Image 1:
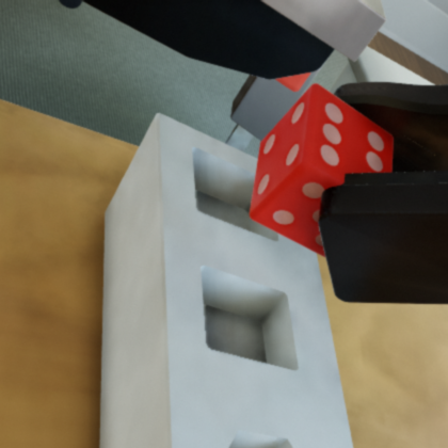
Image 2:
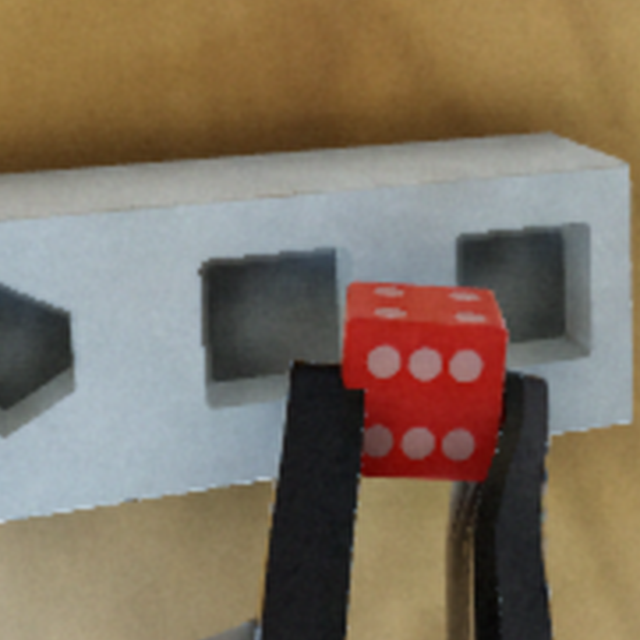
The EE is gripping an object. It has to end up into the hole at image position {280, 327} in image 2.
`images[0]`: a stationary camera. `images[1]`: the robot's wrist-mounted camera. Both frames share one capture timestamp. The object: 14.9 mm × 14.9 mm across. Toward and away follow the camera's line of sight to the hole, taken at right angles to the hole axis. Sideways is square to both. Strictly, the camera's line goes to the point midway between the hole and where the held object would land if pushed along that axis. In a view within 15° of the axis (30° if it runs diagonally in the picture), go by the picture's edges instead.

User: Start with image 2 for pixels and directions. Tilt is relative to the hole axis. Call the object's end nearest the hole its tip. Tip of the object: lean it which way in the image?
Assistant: Left
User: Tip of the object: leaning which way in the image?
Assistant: Right
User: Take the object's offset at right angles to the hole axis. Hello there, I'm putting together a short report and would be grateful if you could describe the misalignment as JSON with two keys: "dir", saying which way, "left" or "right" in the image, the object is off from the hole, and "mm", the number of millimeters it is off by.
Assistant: {"dir": "right", "mm": 11}
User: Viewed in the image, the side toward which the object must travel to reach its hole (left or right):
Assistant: Left
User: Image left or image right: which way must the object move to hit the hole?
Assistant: Image left
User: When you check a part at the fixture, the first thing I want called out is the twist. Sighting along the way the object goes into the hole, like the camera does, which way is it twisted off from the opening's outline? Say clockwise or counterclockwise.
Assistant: clockwise
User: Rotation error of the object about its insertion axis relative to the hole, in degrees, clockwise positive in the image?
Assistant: +6.7
